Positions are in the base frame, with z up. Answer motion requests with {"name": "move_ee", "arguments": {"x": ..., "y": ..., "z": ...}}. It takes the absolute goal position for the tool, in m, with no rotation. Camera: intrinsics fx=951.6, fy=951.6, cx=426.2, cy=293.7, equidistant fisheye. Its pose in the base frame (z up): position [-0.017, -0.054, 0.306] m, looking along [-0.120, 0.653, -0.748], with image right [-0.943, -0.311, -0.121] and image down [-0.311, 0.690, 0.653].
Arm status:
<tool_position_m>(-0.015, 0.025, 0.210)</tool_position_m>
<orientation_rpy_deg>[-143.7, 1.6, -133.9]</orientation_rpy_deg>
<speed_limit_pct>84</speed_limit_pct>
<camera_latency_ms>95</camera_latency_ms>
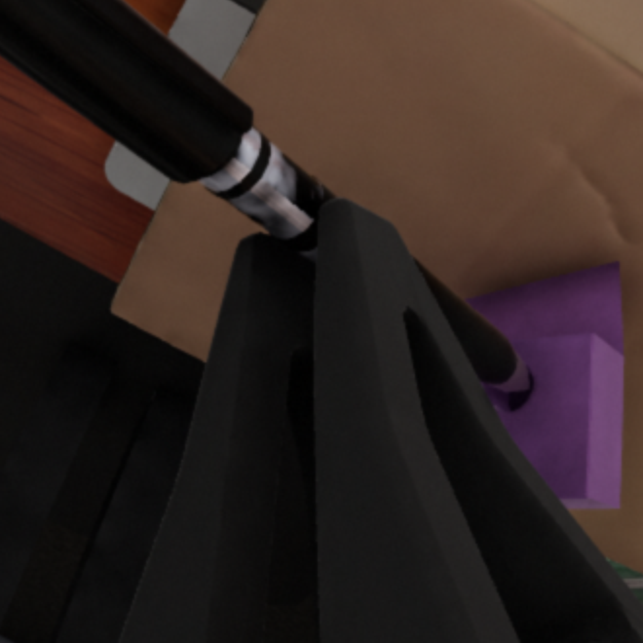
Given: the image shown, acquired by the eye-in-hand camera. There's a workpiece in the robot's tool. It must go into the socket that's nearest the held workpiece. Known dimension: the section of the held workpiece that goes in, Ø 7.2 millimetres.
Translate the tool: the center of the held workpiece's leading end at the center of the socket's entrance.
{"name": "move_ee", "arguments": {"x": -0.012, "y": 0.028, "z": 0.208}}
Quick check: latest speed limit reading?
84%
